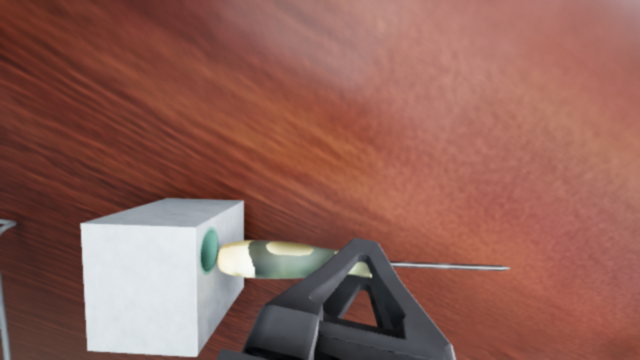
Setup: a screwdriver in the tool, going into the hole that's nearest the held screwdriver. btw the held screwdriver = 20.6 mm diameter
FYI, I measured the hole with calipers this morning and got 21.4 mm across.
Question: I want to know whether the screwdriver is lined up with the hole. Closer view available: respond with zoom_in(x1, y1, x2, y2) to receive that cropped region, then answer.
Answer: zoom_in(170, 180, 350, 360)
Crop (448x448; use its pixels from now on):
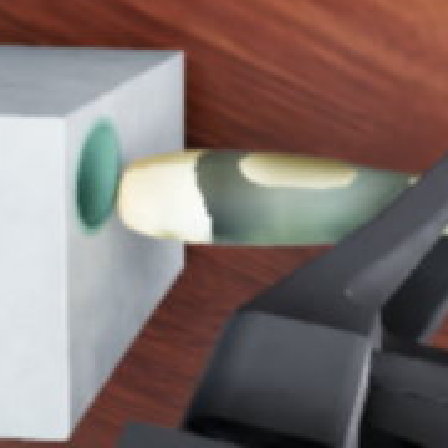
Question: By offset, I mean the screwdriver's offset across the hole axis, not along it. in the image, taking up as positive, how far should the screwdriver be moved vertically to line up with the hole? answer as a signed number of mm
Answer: +4 mm
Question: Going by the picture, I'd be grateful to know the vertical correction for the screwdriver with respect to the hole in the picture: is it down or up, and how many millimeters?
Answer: Up, 4 mm
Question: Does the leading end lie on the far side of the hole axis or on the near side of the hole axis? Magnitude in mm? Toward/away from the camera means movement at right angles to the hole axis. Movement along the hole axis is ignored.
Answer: 13 mm to the far side
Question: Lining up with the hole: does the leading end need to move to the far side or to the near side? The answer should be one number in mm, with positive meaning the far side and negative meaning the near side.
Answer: -13
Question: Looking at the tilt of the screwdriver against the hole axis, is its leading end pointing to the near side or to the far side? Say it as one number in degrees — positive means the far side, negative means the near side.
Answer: -0.5
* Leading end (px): (123,193)
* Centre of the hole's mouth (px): (98,175)
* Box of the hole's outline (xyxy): [76, 123, 117, 228]
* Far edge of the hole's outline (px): (117,176)
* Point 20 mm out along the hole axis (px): (192,179)
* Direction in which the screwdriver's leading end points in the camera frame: [-1.00, -0.02, 0.04]
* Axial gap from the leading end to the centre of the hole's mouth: 1 mm
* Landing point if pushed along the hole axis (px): (118,193)
